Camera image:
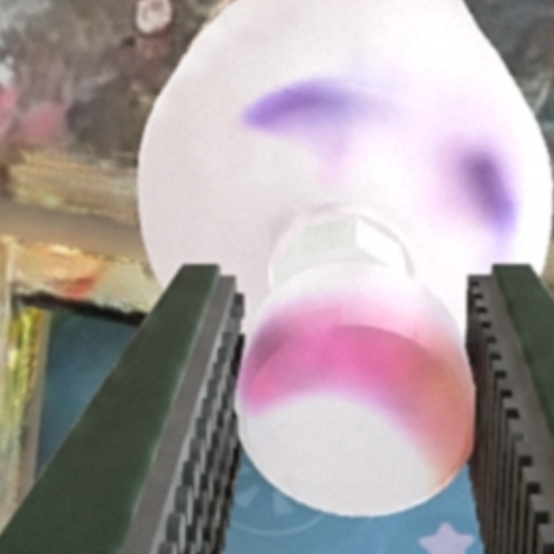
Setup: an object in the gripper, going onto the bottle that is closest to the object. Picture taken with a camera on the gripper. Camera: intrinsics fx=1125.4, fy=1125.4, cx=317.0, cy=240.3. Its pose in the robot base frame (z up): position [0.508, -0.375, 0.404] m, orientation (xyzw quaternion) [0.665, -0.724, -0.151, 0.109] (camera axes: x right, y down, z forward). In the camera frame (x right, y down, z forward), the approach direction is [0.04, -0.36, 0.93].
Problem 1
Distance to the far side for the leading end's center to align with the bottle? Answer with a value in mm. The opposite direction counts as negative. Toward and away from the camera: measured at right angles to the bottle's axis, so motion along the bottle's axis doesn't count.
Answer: 9
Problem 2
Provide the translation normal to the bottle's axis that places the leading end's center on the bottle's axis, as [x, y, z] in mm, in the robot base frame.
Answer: [-8.7, 3.3, 0.0]
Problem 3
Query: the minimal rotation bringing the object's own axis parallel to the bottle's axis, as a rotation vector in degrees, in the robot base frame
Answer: [-1, -2, 0]
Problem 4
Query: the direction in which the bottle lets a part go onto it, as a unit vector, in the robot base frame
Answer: [0.00, 0.00, -1.00]
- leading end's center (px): [355, 362]
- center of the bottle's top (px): [340, 311]
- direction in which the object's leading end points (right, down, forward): [0.03, -0.33, 0.94]
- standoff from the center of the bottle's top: 34 mm
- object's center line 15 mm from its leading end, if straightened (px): [353, 424]
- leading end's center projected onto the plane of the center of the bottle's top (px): [357, 258]
